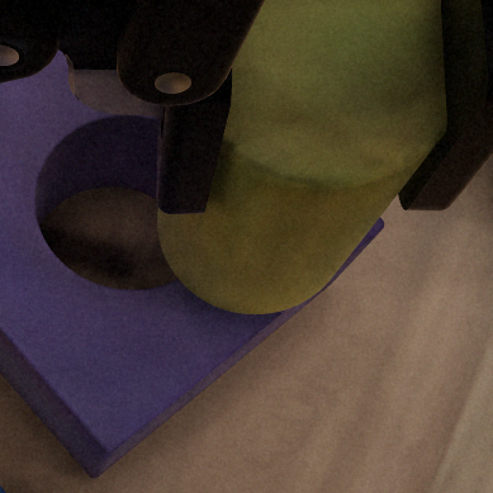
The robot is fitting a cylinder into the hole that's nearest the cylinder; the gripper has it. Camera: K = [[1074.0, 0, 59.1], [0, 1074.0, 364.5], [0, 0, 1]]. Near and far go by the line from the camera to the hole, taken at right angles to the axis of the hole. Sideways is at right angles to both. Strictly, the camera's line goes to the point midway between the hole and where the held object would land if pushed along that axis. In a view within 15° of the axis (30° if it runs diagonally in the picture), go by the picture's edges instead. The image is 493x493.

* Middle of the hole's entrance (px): [130, 200]
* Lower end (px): [253, 222]
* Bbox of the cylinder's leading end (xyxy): [157, 131, 349, 315]
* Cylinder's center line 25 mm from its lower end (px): [271, 179]
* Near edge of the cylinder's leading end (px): [218, 309]
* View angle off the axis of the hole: 24°
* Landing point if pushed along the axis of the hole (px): [247, 231]
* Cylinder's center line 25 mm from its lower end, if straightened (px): [284, 167]
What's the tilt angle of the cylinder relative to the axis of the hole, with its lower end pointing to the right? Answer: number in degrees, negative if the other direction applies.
3
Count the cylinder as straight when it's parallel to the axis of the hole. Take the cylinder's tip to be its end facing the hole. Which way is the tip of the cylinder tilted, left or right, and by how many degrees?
Right, 3 degrees
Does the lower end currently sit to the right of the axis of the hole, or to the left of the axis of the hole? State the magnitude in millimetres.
25 mm right
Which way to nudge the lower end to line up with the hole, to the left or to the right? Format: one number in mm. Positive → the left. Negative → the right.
25
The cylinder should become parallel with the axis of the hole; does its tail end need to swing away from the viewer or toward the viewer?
Away
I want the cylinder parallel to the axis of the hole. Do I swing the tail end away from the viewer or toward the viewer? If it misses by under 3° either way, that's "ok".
Away
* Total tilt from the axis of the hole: 7°
